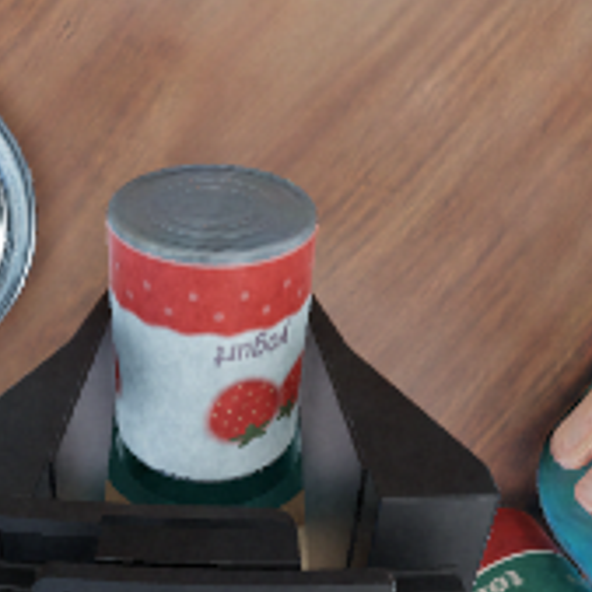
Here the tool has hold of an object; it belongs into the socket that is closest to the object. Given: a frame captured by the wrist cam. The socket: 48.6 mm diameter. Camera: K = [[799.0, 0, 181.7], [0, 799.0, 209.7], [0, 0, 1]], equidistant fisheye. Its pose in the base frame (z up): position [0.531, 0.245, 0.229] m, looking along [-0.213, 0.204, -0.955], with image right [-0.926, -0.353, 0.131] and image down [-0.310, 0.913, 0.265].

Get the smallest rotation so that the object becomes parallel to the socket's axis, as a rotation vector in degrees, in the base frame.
[-3, -1, 1]
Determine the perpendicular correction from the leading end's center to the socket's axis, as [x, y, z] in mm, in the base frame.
[-0.8, -1.1, -2.8]
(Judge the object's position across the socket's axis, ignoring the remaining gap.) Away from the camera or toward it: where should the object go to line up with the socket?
Away from it
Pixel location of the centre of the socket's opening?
(209, 436)
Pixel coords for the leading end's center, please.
(206, 420)
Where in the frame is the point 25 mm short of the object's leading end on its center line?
(209, 341)
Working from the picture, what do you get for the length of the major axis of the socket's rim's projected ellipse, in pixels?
183 px
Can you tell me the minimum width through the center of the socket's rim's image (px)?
131 px
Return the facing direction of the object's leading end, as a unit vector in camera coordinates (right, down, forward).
[-0.01, 0.89, 0.45]
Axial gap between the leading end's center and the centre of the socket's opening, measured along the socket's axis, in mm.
9.2 mm
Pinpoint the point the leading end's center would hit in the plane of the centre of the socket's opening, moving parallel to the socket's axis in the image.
(206, 444)
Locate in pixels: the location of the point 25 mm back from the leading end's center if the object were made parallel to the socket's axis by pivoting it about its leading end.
(207, 345)
